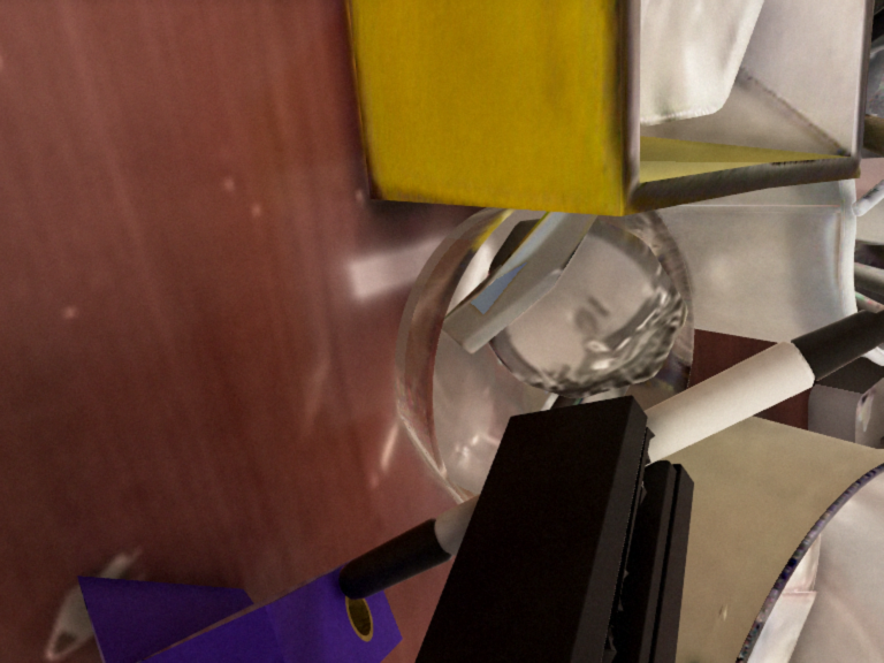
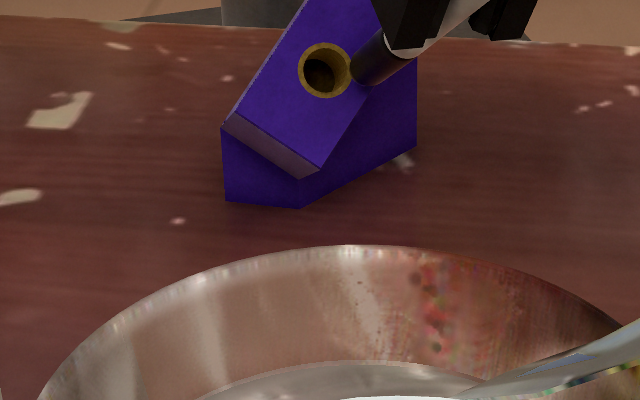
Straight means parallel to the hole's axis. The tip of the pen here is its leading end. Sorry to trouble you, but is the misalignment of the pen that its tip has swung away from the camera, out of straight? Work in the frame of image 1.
Yes
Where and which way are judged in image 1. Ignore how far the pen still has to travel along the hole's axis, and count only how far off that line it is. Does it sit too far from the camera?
No.
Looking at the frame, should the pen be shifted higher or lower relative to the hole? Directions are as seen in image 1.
Lower
